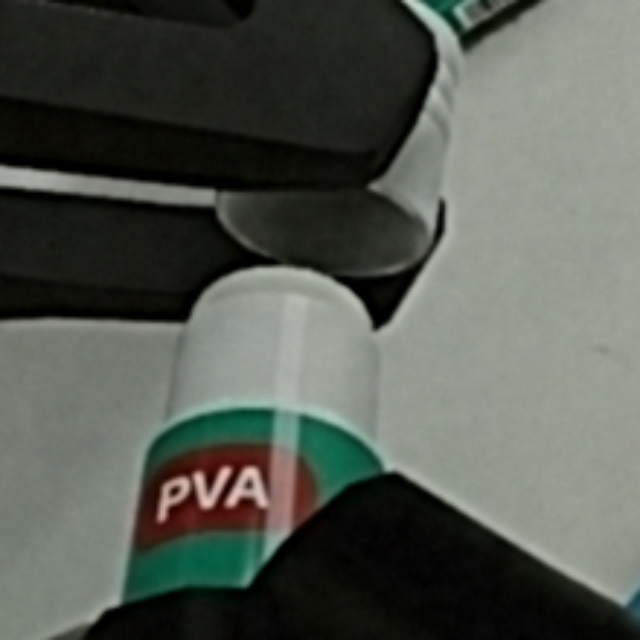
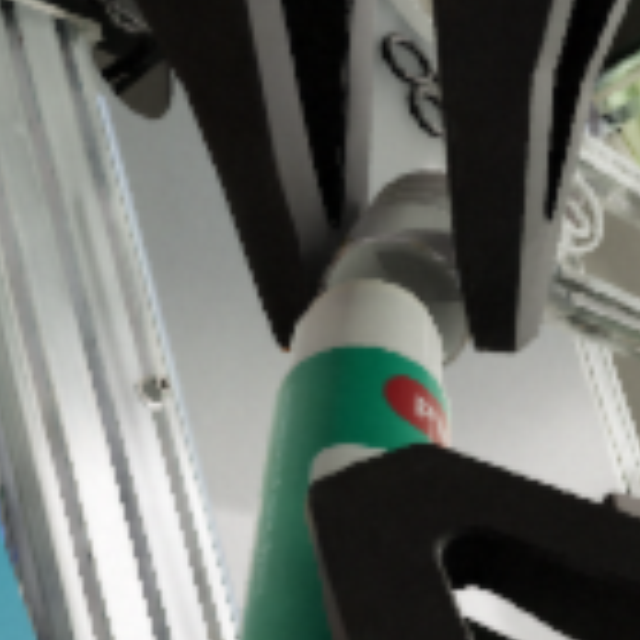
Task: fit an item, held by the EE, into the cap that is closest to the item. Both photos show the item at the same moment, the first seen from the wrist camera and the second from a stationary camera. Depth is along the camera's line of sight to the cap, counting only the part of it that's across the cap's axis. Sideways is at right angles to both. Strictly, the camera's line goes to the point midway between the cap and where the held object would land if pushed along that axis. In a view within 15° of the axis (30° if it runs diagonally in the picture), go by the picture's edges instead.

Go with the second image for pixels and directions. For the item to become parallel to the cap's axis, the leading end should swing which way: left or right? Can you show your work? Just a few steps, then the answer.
Leading end at (368, 333)
20 mm back along its center line: (360, 440)
If it were straight, that would be at (313, 422)
The difference has a component of 48.7 px right
At about 9.38 px/mm, that's 48.7 / 9.38 = 5.2 mm
Its tail end leans asin(5.2 / 20) = 15° that way, so its leading end points left
So: right
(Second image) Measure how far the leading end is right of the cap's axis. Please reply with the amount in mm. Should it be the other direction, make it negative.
-1.2
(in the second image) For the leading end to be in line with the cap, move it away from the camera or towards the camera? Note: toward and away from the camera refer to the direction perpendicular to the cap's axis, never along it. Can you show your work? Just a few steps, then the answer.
The second image: leading end at (368, 333), cap at (396, 307)
The first image: leading end at (282, 322), cap at (323, 224)
Let g be the gap along the axis, d the offset away from the second image's camera, and s the offset to the right in the second image
s ≈ -1.2 mm
In the second image it looks 4.2 mm out along the axis: 0.54 g + 0.84 d = 4.2
In the first image it looks 8.9 mm out along the axis: 0.88 g + 0.2 d - 0.43 s = 8.9
Solving: g = 9.8 mm, d = -1.3 mm
So: away
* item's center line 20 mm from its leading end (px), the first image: (261, 520)
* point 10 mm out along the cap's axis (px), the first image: (302, 325)
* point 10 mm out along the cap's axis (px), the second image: (372, 347)
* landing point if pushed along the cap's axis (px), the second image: (392, 294)
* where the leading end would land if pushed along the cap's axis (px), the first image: (303, 223)
